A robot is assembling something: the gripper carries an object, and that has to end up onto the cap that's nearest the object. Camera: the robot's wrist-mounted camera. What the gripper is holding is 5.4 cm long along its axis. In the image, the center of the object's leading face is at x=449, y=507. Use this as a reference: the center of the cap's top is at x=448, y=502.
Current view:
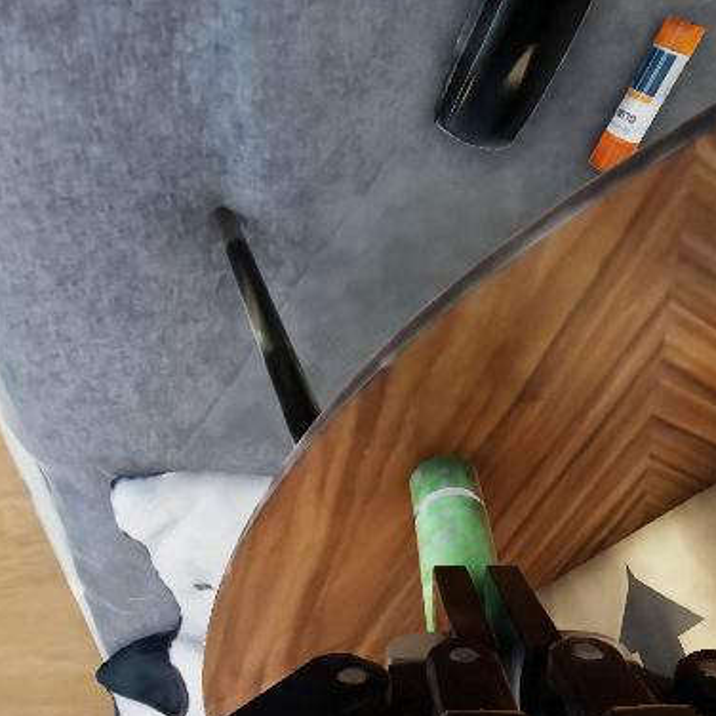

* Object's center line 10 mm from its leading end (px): x=454, y=536
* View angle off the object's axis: 45 degrees
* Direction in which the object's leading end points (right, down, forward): [-0.04, -0.67, 0.74]
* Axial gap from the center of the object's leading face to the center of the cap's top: 3.3 mm
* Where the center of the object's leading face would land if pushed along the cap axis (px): x=447, y=498

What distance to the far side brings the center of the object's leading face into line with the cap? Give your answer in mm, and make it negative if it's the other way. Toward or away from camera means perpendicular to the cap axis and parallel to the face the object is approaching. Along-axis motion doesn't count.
+1.5

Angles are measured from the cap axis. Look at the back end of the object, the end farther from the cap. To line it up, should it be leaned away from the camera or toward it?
Away

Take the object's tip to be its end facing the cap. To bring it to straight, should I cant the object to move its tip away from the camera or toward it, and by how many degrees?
Tip toward the camera, 4°

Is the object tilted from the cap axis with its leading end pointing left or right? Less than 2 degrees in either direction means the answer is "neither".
neither
